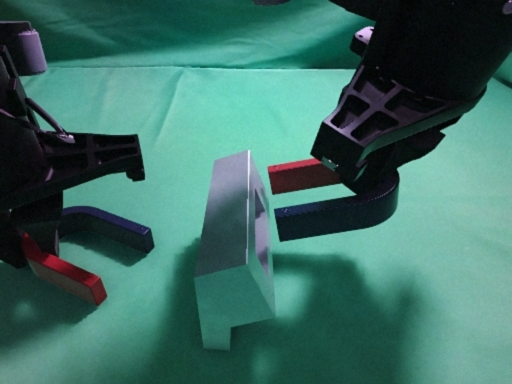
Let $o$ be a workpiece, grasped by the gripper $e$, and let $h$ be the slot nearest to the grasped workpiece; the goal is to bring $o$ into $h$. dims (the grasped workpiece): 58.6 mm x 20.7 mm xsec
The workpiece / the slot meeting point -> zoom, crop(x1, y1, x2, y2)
crop(230, 120, 430, 320)
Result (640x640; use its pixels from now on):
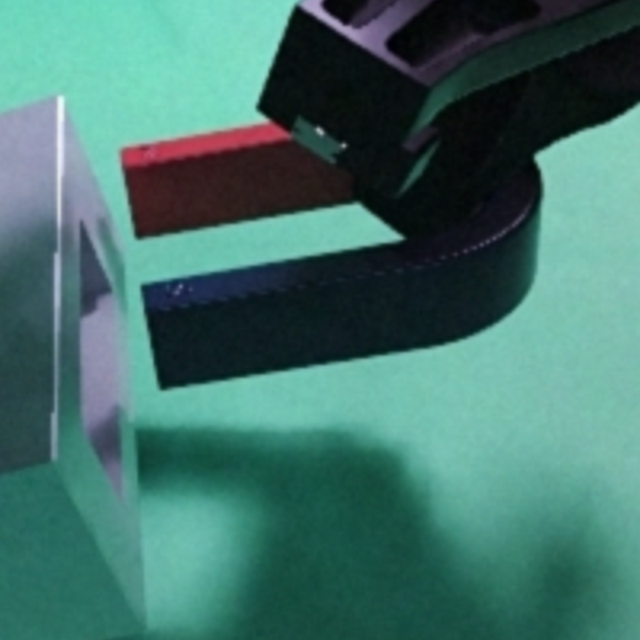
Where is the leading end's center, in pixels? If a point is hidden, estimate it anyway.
(135, 260)
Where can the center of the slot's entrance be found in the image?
(99, 349)
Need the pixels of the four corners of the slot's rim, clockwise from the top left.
(79, 215), (113, 292), (123, 509), (81, 425)
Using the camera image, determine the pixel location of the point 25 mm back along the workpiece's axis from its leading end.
(256, 240)
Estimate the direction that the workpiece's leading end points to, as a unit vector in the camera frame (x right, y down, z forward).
[-0.98, 0.17, 0.07]
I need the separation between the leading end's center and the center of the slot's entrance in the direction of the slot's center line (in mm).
7.8 mm
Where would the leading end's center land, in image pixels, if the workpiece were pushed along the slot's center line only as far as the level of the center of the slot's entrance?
(99, 270)
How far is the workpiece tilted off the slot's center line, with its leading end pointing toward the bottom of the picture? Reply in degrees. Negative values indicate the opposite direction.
-6
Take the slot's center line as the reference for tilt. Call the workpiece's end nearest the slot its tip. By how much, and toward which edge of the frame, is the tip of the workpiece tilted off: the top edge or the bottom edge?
6° toward the top edge
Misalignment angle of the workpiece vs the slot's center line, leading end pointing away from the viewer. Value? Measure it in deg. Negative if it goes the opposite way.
-8
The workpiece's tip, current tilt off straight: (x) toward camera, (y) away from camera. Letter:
x
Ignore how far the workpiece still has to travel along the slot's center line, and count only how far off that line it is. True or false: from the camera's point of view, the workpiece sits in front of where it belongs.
False
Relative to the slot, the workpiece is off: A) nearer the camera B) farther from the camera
B
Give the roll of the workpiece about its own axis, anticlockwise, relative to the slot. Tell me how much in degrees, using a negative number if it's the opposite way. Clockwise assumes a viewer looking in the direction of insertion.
0
